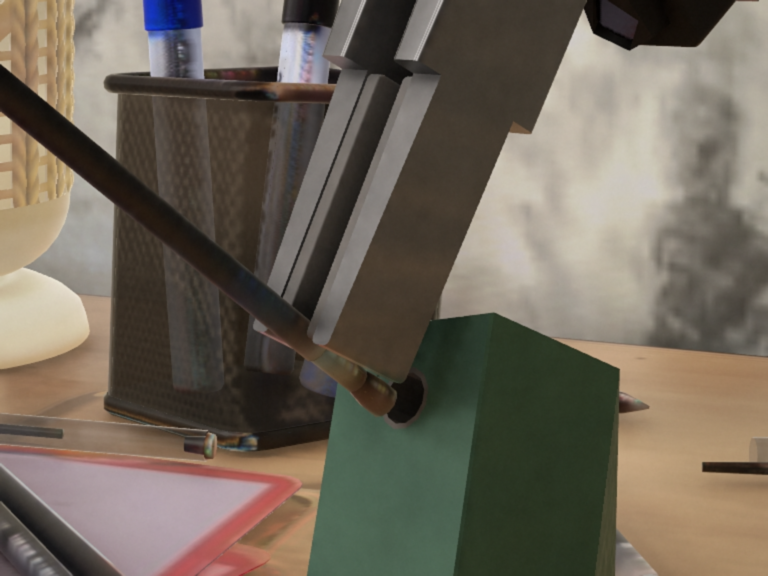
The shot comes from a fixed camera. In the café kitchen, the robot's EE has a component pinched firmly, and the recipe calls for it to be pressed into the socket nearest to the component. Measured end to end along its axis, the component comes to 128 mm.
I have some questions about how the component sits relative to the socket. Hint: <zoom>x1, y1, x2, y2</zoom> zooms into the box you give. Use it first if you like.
<zoom>260, 300, 480, 520</zoom>
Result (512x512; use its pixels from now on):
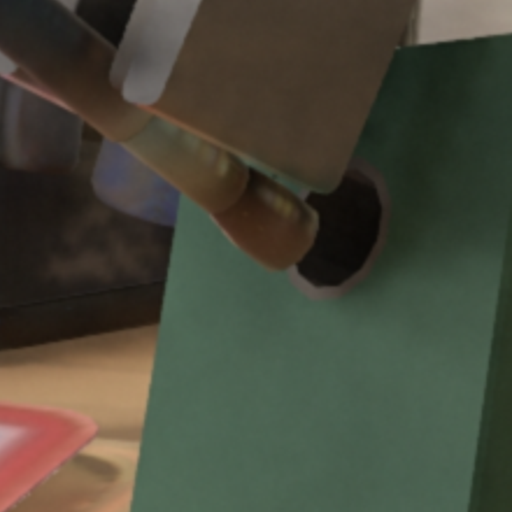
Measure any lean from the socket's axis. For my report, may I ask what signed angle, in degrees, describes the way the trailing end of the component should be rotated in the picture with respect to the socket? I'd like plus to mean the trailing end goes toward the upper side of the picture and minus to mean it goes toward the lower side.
-14°
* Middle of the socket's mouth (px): x=336, y=228
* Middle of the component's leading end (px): x=287, y=238
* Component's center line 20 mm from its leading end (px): x=121, y=101
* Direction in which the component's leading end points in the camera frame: [0.61, 0.53, 0.59]
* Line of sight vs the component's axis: 52 degrees
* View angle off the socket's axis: 48 degrees
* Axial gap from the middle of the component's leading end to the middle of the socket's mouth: 4.0 mm
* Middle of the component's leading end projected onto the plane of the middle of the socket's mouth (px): x=324, y=252
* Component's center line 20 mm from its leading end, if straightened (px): x=97, y=164
